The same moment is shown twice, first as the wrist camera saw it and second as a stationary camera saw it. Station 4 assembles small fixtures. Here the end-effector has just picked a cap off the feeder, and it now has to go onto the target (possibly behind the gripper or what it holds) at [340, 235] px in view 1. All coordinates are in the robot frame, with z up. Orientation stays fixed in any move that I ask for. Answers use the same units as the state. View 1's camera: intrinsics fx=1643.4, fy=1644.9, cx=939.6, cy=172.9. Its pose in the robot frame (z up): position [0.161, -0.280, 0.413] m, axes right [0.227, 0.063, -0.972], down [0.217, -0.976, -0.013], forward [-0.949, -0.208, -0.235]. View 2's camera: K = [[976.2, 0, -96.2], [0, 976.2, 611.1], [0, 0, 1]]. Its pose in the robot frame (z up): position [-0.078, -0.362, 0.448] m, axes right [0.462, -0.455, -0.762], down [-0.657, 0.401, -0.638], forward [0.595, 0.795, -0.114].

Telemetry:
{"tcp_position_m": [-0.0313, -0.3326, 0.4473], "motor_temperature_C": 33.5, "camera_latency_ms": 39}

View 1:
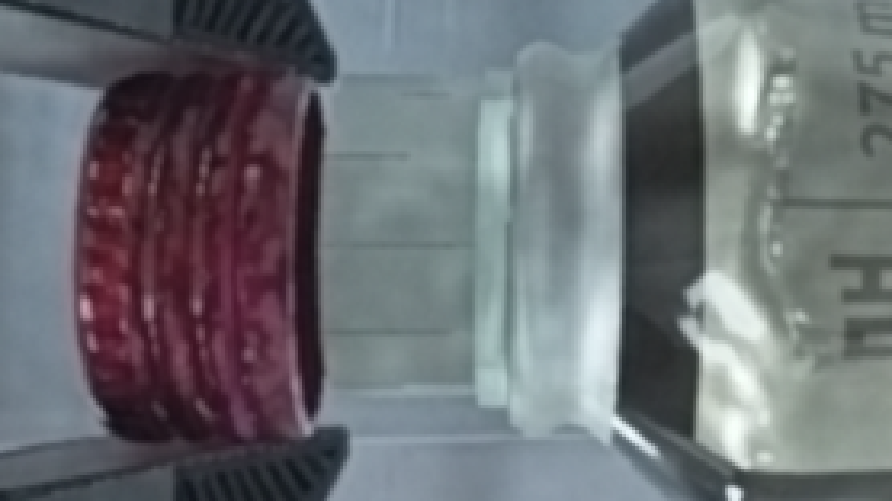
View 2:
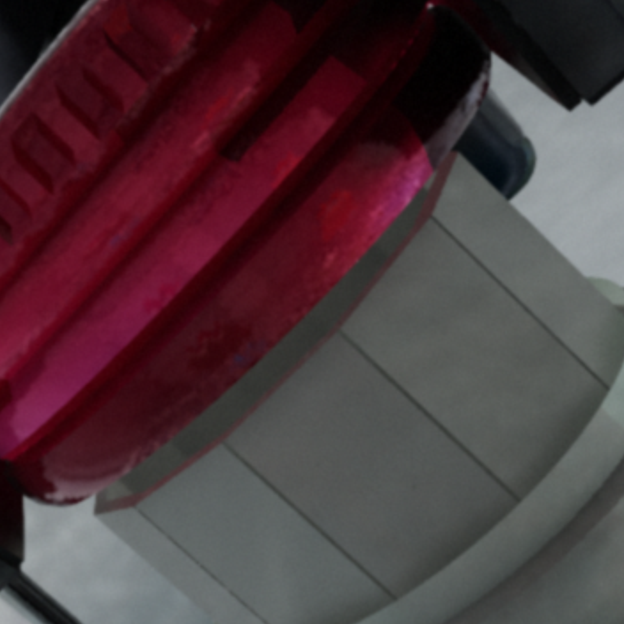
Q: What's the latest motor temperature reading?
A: 33.5 C
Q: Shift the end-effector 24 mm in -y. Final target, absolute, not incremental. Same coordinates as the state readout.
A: [-0.0313, -0.3566, 0.4473]
